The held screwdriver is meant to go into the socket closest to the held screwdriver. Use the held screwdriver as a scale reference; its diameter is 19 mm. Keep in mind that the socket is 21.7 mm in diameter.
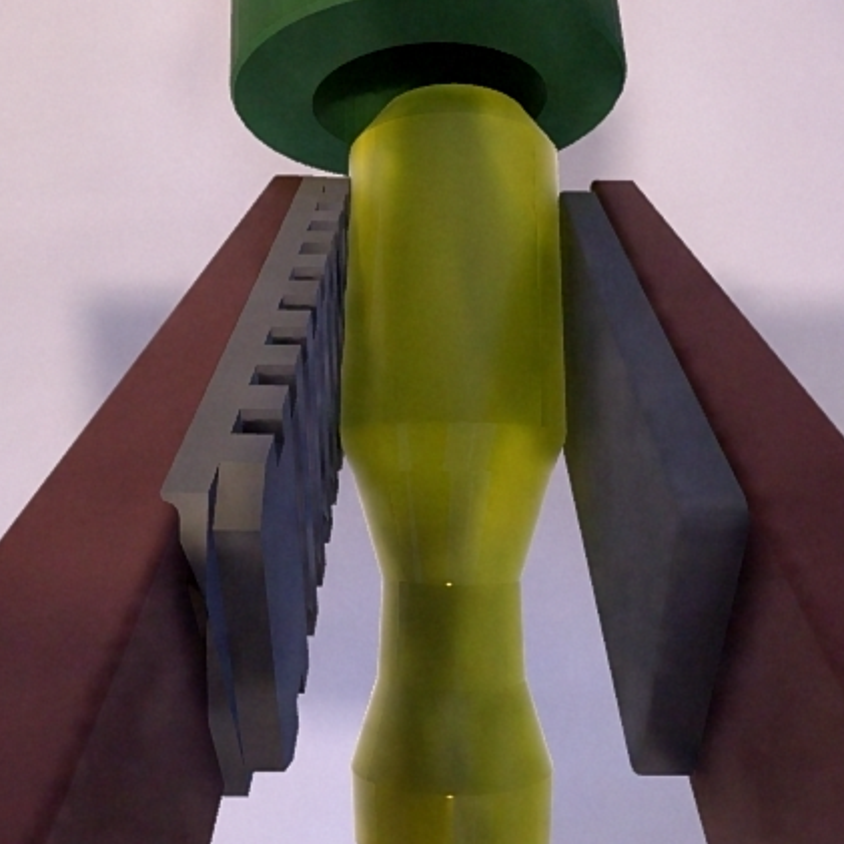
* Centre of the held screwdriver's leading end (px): [453, 118]
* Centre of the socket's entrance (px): [430, 106]
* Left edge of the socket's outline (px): [313, 114]
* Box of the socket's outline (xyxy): [312, 42, 546, 155]
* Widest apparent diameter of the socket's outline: 235 px
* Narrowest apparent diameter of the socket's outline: 113 px
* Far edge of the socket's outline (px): [434, 155]
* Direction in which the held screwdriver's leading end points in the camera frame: [0.00, -0.95, 0.30]
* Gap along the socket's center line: 1.2 mm
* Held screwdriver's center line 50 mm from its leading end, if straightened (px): [494, 718]
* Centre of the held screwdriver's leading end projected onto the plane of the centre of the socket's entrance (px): [452, 106]
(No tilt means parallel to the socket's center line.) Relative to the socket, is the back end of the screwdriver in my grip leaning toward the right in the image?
No
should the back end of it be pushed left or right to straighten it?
right
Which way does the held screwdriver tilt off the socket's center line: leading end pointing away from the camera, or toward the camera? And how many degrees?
Away, 0.7°
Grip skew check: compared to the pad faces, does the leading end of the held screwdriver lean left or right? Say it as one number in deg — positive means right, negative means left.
-0.5
